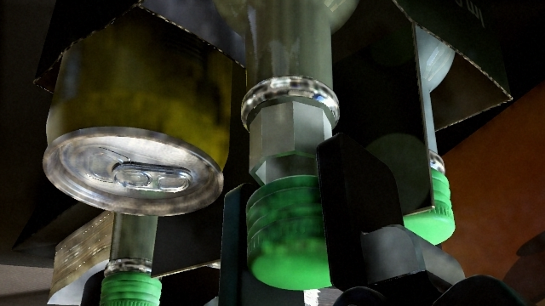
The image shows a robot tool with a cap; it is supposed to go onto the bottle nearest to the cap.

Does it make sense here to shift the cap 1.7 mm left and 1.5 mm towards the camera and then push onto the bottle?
Not yet. Tilt the cap's tail end 6 deg away from the camera, pivoting on its leading end. Then make that move, and push it straight on.

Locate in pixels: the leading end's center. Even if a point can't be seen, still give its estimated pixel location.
(300, 202)

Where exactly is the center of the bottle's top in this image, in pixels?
(292, 173)

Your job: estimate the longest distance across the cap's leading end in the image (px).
108

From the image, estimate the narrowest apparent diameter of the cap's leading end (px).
58

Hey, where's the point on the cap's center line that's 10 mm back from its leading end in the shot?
(302, 239)

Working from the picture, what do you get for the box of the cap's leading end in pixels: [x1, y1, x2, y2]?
[246, 171, 354, 229]

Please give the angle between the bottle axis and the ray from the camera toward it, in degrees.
61

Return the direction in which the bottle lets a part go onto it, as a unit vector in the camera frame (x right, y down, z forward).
[-0.01, -0.85, 0.52]

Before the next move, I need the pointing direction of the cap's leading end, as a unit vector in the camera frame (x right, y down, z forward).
[-0.02, -0.79, 0.61]

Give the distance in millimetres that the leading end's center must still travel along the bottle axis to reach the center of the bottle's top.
7.2 mm

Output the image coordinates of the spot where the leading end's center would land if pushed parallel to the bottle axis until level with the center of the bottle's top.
(299, 176)

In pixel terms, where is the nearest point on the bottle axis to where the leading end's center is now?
(293, 199)
